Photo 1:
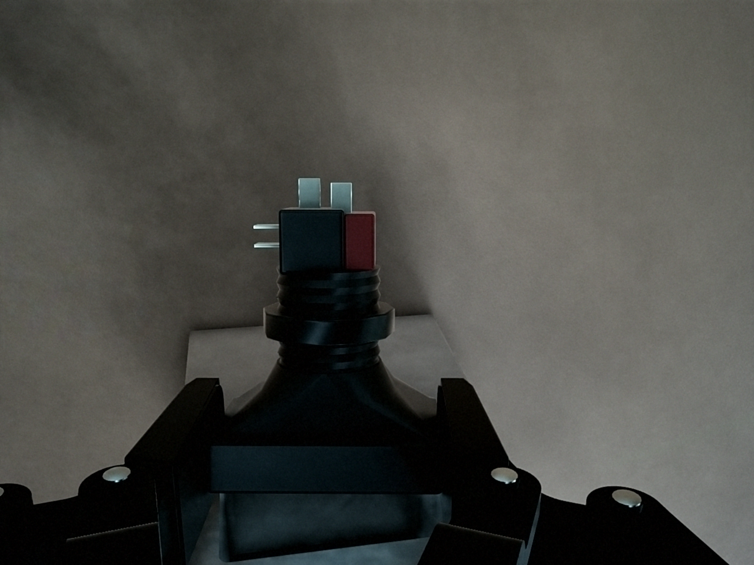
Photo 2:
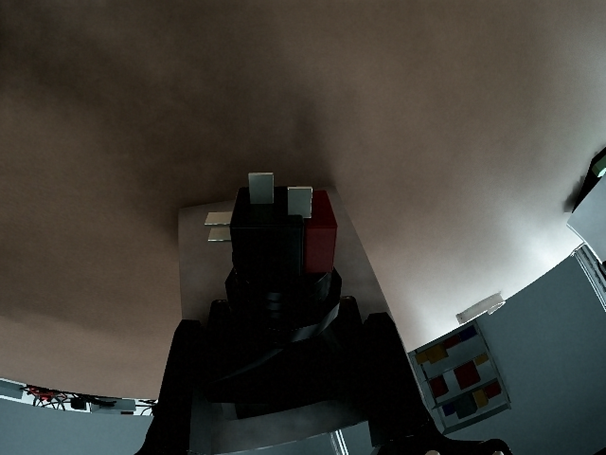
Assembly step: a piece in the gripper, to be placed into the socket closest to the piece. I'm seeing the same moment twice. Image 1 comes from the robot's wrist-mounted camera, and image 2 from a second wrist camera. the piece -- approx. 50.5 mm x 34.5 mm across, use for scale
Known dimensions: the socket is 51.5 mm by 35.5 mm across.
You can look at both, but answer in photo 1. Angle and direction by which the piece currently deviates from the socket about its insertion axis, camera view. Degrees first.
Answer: 11° clockwise
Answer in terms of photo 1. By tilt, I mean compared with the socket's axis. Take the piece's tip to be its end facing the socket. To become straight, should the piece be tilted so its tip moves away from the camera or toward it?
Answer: It should be tilted so its tip moves away from the camera.
